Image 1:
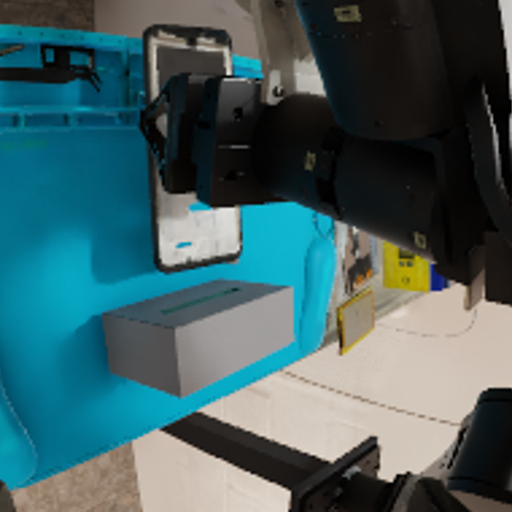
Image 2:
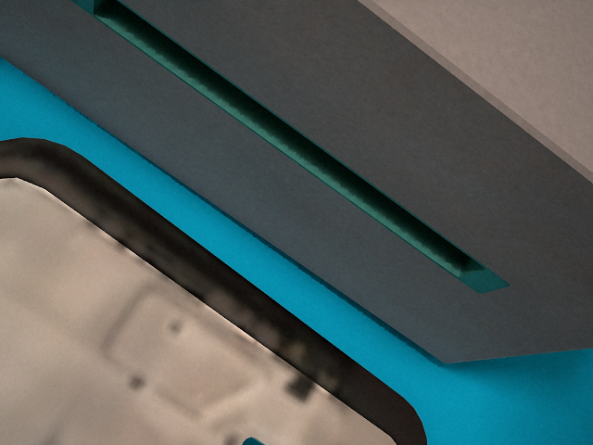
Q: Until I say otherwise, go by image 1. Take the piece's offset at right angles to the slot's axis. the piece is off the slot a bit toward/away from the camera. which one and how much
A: toward, 7.7 mm
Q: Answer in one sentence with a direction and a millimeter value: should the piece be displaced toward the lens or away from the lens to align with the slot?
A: It should be displaced 7.7 mm away from the lens.
